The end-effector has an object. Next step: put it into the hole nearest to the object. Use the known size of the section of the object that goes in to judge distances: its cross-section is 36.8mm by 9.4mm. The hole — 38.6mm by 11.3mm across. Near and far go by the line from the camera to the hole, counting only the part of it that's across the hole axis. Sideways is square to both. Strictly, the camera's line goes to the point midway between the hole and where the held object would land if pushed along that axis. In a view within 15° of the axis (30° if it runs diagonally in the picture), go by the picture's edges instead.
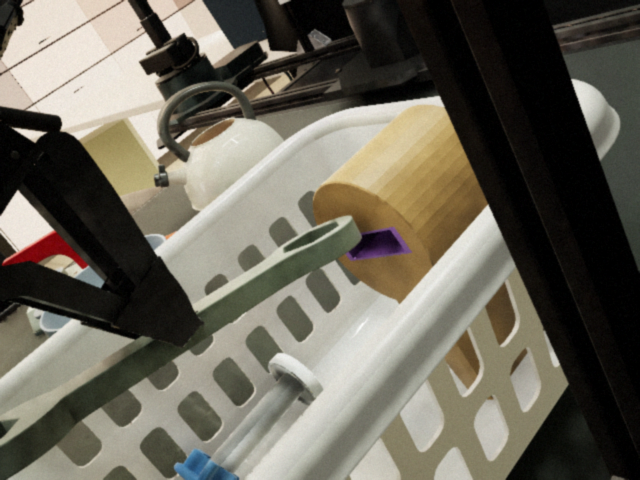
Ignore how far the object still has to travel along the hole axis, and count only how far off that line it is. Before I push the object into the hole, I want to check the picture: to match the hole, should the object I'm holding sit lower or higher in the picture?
lower

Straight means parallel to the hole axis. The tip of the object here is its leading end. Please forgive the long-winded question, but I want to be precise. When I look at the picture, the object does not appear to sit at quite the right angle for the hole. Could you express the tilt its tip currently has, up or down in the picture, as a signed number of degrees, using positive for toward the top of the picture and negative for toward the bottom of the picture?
-10°

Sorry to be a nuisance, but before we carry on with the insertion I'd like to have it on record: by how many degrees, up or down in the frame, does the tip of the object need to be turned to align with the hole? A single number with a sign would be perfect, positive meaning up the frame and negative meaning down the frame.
+10°
